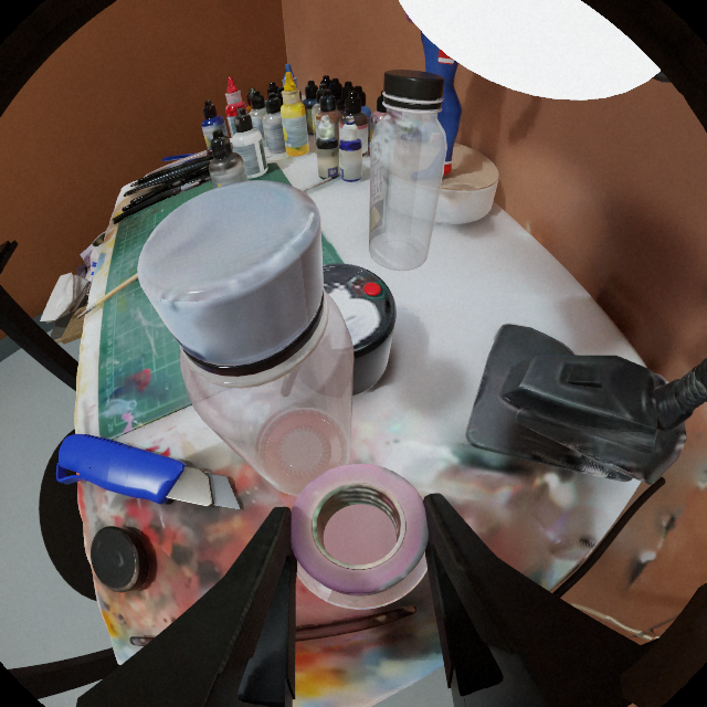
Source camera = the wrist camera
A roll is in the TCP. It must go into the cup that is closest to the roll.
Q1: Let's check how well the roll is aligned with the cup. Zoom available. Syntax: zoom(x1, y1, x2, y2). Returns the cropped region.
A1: zoom(110, 380, 420, 690)
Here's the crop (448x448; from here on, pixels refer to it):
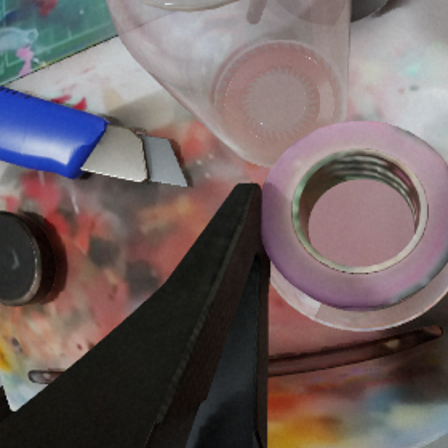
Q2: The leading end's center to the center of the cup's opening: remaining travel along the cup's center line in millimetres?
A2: Hard to tell when looking along the axis: about 5 to 18 mm. A side view would help.
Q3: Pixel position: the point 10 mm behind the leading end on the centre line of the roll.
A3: (360, 216)
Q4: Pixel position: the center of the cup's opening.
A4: (363, 230)
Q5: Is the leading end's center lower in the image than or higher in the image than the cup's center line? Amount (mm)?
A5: 1 mm higher
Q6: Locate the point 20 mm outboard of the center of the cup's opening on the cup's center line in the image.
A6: (363, 233)
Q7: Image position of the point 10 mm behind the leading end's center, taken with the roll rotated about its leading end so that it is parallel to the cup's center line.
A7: (361, 227)
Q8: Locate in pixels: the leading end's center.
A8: (361, 226)
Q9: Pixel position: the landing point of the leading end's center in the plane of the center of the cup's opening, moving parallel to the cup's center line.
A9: (361, 226)
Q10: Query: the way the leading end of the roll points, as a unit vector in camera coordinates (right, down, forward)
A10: [0.04, 0.71, 0.70]
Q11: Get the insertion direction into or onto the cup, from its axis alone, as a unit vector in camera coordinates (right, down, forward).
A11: [0.02, 0.52, 0.85]
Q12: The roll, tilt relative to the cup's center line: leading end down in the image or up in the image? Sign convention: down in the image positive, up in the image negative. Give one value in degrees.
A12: 14
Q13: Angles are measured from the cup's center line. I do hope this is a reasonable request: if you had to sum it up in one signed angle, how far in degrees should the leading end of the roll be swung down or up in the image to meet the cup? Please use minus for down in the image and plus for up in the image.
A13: +14°
